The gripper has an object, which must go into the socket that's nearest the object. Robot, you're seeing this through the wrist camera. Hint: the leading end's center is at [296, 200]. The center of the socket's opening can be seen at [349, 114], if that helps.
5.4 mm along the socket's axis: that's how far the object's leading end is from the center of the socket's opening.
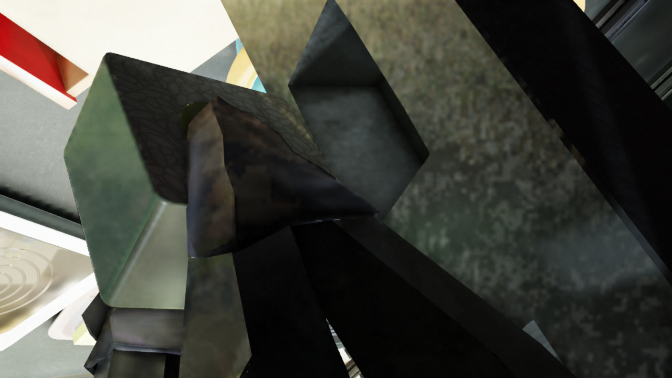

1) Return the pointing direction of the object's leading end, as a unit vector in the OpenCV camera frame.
[0.77, 0.13, 0.63]
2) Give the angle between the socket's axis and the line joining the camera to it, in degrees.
55°
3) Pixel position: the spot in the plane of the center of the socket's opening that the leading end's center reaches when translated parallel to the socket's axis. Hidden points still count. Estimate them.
[320, 198]
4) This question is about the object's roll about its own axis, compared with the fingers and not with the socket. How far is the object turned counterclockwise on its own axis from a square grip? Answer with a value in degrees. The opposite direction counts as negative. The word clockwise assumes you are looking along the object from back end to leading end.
10
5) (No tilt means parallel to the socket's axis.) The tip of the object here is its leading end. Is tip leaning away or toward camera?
away
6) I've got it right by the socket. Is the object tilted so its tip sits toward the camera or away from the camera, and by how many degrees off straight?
Tip away from the camera, 6°
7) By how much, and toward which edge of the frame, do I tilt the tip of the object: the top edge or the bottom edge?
12° toward the top edge
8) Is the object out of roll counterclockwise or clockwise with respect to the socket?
counterclockwise
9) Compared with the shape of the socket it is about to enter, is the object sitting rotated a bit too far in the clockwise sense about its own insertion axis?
No
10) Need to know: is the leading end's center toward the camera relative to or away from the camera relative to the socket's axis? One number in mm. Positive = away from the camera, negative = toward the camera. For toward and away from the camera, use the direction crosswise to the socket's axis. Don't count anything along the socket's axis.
11.1
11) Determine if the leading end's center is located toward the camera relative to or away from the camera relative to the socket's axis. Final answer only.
away
